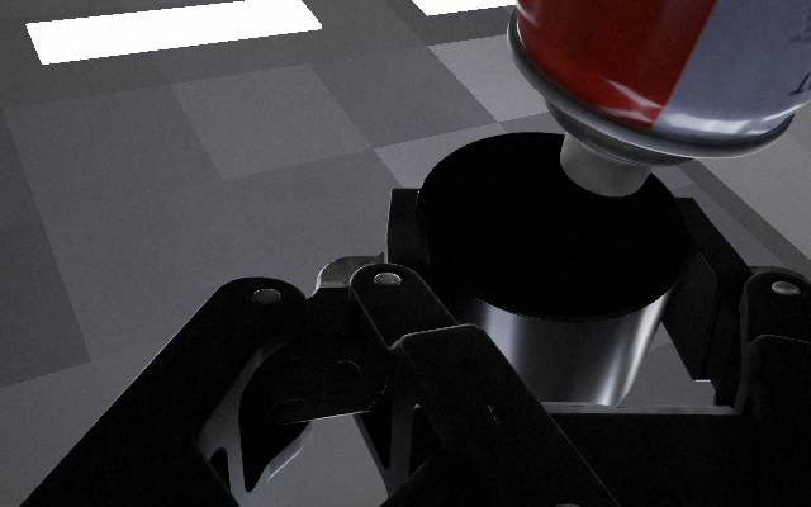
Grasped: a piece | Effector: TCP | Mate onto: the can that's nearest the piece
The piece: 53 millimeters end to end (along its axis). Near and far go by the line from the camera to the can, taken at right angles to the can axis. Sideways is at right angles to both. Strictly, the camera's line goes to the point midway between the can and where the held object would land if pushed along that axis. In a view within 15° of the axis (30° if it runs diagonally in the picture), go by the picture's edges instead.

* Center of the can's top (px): (600, 170)
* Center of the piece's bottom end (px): (551, 214)
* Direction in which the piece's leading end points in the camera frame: [0.03, -0.69, -0.72]
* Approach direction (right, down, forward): [0.17, -0.69, -0.70]
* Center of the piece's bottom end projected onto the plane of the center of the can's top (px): (562, 186)
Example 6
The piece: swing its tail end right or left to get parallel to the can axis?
Left
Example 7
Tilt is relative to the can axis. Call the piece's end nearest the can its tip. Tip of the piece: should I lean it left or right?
Right.
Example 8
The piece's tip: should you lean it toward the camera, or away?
away
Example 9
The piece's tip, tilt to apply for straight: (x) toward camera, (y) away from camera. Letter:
y
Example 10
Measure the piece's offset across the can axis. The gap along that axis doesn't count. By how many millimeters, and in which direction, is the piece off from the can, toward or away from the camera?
9.3 mm toward the camera
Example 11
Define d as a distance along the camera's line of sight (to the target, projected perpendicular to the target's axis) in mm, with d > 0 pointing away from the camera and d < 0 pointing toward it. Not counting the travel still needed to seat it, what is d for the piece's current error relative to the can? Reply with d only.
-9.3
